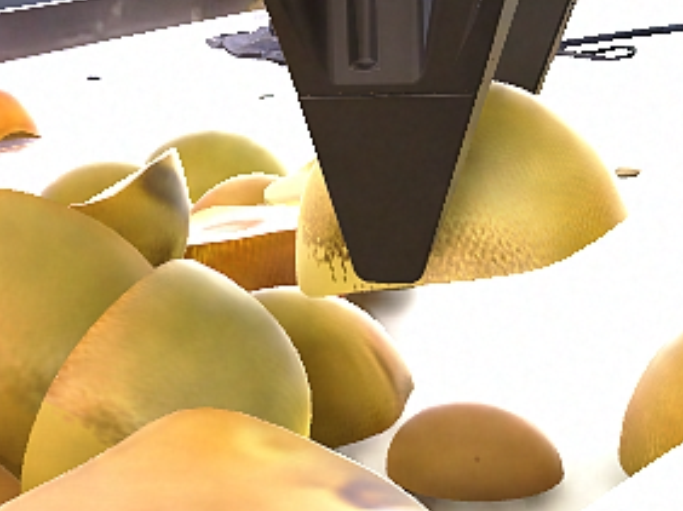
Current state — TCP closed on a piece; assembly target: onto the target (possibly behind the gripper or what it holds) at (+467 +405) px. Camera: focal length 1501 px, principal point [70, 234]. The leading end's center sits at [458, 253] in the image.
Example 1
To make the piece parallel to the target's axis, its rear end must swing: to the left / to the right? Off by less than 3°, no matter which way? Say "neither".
Right
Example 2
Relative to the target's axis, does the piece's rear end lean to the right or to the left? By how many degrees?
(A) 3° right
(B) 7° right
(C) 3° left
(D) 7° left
D
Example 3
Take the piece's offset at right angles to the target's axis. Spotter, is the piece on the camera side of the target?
Yes
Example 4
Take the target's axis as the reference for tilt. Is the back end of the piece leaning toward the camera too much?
No
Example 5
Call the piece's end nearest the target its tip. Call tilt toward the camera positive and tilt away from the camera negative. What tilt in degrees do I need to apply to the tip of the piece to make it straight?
-3°
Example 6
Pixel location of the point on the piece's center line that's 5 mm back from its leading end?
[453, 227]
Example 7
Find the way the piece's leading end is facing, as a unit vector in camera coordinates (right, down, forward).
[0.22, 0.97, 0.13]
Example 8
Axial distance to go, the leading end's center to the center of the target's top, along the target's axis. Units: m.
0.0320 m
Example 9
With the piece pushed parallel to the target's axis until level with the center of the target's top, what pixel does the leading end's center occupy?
[470, 419]
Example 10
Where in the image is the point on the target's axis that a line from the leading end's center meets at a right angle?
[455, 243]
